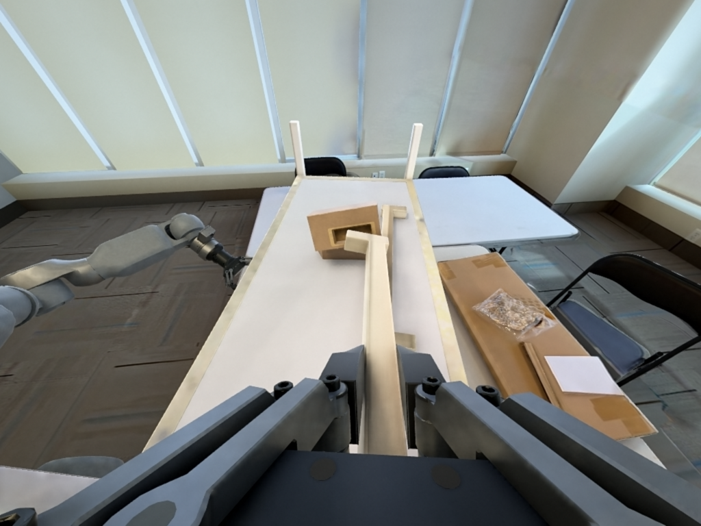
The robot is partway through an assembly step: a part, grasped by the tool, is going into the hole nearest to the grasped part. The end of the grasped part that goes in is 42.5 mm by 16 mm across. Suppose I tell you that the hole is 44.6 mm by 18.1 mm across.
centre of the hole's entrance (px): (352, 234)
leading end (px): (366, 240)
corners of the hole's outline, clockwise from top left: (331, 229), (370, 223), (373, 239), (334, 244)
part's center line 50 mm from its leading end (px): (365, 265)
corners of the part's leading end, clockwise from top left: (347, 229), (388, 236), (384, 250), (345, 243)
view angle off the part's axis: 26°
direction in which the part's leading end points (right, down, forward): [0.08, -0.52, 0.85]

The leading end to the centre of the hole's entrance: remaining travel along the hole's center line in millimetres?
Can't tell exactly from this far: probably 8 to 36 mm. A closer look would help.
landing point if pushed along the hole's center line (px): (367, 234)
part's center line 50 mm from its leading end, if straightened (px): (363, 258)
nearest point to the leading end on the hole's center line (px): (350, 239)

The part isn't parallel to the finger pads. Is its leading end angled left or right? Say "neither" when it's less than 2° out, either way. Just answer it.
neither

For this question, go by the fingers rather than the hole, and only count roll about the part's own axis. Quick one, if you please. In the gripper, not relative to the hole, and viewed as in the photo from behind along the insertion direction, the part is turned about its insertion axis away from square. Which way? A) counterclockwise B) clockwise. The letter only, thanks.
B

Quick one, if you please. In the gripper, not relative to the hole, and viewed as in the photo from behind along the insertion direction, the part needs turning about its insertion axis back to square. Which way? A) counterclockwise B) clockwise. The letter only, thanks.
A

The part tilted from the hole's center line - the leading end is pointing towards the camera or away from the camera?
towards

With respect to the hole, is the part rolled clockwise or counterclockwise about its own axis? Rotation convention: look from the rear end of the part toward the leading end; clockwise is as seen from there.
clockwise

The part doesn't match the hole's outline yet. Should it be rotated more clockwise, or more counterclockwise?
It should be rotated more counterclockwise.

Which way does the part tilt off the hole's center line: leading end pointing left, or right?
left

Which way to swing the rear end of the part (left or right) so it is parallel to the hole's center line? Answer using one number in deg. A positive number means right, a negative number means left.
-3
